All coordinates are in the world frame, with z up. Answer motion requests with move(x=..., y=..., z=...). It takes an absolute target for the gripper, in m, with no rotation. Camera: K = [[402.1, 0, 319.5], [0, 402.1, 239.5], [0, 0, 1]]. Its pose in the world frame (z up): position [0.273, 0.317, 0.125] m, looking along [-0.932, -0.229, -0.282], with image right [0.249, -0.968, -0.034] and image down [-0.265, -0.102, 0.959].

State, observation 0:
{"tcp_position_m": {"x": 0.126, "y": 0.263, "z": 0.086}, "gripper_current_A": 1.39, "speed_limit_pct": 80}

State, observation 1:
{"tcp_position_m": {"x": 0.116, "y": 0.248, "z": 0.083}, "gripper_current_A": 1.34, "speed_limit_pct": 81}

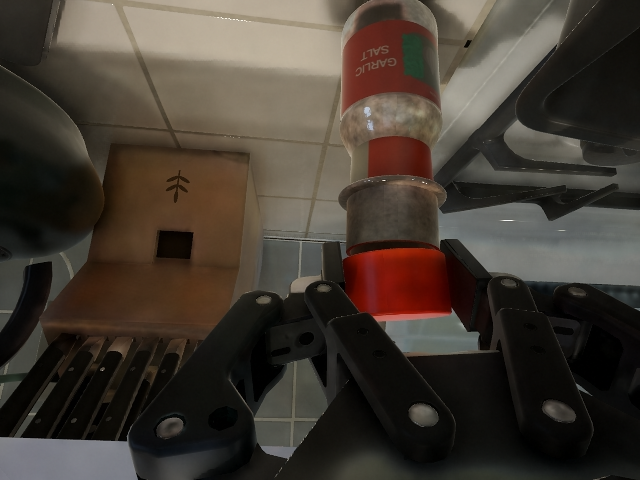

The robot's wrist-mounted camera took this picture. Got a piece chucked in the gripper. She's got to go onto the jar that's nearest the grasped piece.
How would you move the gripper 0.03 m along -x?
move(x=0.086, y=0.248, z=0.083)

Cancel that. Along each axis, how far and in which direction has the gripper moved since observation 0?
{"x": -0.010, "y": -0.015, "z": -0.003}
